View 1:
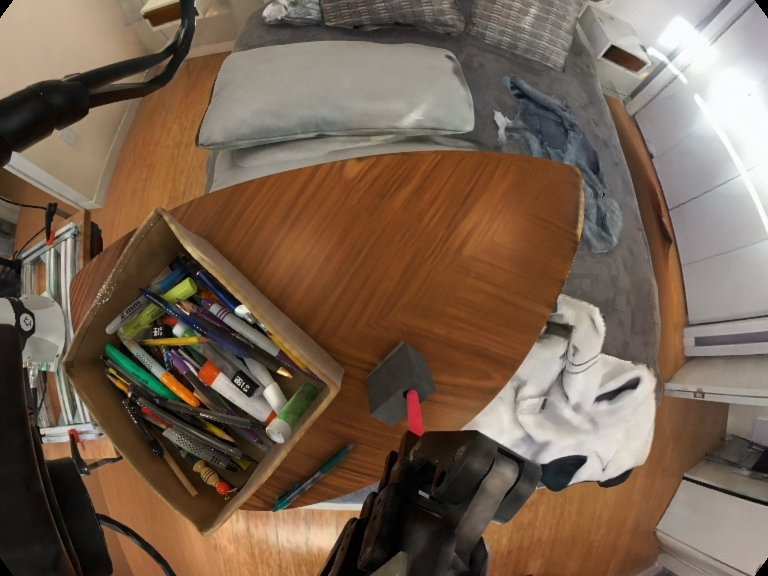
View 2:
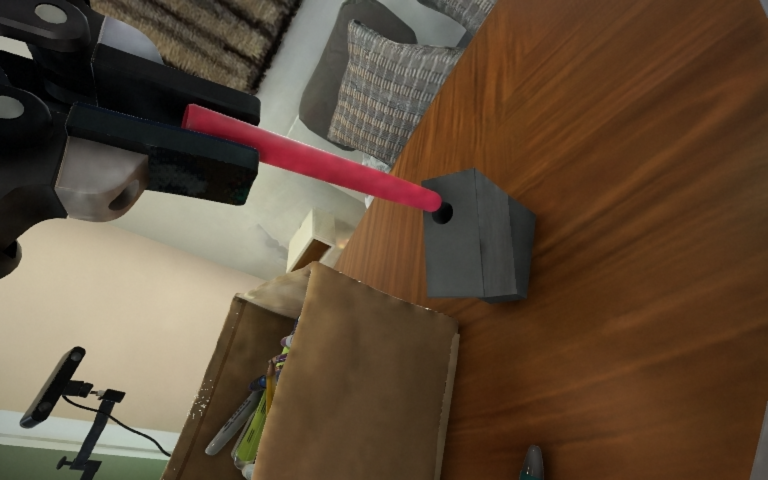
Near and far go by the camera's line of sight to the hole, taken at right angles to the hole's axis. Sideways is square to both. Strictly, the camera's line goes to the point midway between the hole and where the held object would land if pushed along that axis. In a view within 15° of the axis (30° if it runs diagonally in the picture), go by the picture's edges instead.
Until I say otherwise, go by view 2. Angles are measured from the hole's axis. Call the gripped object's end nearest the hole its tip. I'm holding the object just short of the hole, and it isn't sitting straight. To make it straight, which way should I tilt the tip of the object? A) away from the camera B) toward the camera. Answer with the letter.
A

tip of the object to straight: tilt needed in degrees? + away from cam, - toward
+12°

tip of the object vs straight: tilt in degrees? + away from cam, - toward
-12°

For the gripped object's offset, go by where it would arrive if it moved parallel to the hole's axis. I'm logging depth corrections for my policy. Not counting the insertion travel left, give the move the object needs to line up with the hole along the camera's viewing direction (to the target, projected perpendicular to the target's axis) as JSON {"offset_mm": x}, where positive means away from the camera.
{"offset_mm": -3.1}

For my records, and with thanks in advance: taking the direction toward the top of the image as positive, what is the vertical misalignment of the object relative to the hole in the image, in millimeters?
+2.9 mm

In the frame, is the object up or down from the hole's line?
It's up from the line in the frame.
